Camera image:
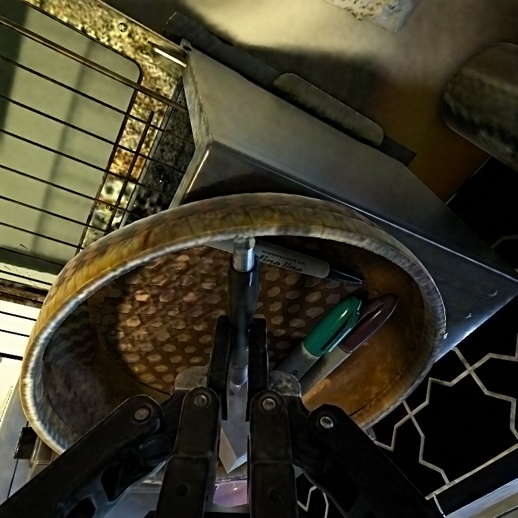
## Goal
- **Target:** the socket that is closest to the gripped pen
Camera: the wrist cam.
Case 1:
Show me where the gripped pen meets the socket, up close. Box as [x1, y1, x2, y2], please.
[190, 340, 290, 440]
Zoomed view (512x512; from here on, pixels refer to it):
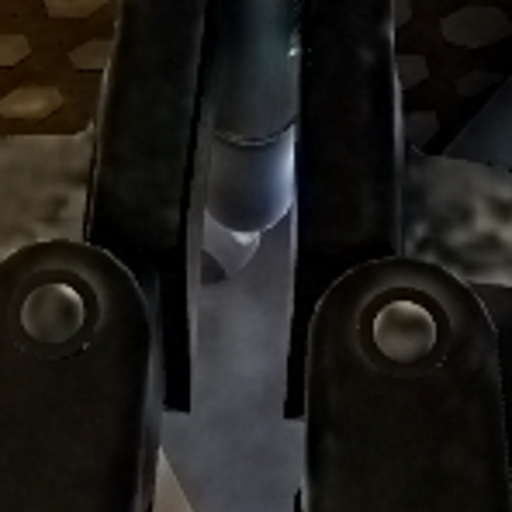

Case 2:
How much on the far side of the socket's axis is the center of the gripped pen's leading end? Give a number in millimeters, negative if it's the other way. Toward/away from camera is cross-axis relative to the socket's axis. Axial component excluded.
-3.0

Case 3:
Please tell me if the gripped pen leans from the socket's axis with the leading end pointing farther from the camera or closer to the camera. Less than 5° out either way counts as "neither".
neither

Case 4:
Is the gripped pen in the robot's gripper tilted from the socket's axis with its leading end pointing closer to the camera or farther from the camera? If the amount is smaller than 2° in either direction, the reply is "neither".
Farther

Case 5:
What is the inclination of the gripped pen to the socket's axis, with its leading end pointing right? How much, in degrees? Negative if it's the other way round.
5

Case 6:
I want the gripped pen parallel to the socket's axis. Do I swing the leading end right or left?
Left

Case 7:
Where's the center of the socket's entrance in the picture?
(198, 220)

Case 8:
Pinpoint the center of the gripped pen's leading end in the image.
(244, 233)

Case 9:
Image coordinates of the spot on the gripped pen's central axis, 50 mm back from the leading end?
(250, 80)

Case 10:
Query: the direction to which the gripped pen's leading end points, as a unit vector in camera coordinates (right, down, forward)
[-0.06, 0.57, 0.82]

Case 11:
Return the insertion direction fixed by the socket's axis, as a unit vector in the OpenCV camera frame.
[-0.16, 0.58, 0.80]

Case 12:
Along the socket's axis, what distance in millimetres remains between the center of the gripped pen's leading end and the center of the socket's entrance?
9.9 mm

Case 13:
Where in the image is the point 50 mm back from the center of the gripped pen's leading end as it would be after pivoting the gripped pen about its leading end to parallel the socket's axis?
(304, 69)

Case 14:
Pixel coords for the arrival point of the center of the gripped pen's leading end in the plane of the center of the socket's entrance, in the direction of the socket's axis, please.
(234, 259)

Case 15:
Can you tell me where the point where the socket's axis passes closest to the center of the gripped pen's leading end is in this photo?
(206, 193)
